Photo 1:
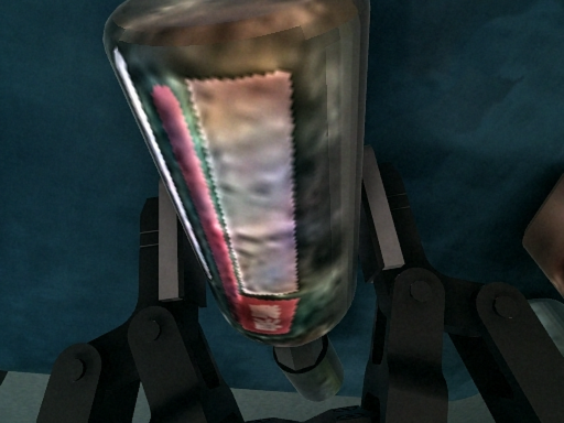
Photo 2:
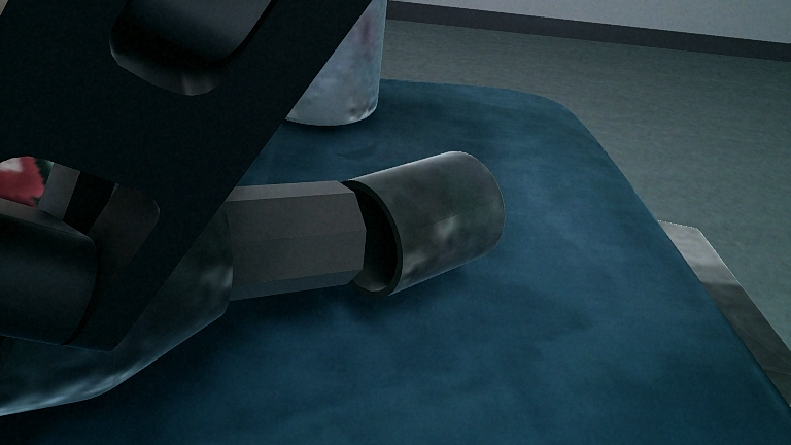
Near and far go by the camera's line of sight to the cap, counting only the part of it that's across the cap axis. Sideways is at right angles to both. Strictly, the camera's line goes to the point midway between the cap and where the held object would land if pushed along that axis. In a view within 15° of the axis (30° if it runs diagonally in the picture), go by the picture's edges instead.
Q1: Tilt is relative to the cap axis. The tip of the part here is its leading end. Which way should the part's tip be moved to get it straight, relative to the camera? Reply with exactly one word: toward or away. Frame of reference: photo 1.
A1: toward
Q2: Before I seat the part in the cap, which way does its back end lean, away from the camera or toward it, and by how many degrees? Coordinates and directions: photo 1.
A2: Toward the camera, by 9 degrees.
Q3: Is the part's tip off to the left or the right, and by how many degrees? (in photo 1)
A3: The left, 10°
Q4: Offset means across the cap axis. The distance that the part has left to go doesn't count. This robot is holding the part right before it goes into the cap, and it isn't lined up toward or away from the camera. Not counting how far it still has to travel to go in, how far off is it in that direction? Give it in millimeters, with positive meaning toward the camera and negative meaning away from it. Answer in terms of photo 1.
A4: +3.4 mm
